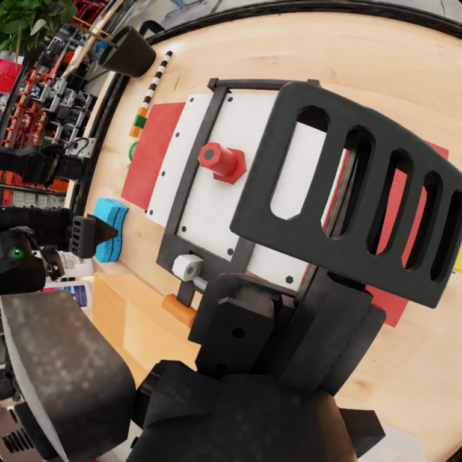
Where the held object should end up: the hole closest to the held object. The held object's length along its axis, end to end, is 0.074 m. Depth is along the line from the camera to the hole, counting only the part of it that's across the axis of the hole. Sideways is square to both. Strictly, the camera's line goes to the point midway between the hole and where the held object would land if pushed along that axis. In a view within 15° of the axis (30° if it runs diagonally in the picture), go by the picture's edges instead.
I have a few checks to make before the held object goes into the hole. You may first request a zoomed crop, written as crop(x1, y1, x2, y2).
crop(150, 240, 250, 340)
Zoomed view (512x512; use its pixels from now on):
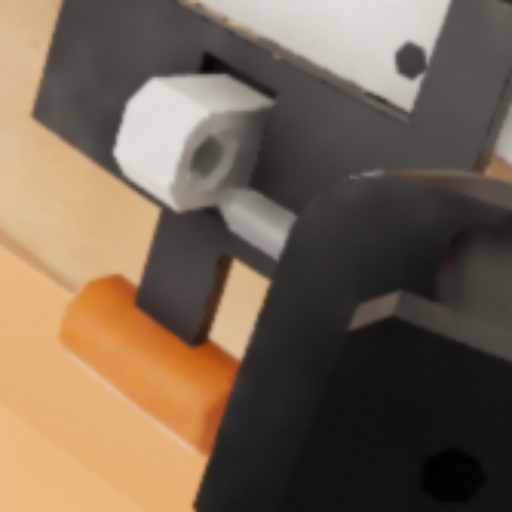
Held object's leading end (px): [221, 196]
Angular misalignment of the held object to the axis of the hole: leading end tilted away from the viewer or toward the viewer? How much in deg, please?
1° away
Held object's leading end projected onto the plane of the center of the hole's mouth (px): [204, 185]
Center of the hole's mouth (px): [212, 160]
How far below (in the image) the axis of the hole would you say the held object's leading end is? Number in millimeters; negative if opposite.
+4
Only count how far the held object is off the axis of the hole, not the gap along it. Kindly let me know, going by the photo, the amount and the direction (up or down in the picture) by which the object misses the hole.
Down, 4 mm
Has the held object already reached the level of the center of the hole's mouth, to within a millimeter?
No
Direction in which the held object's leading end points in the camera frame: [-0.80, -0.34, 0.49]
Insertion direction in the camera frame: [-0.81, -0.35, 0.48]
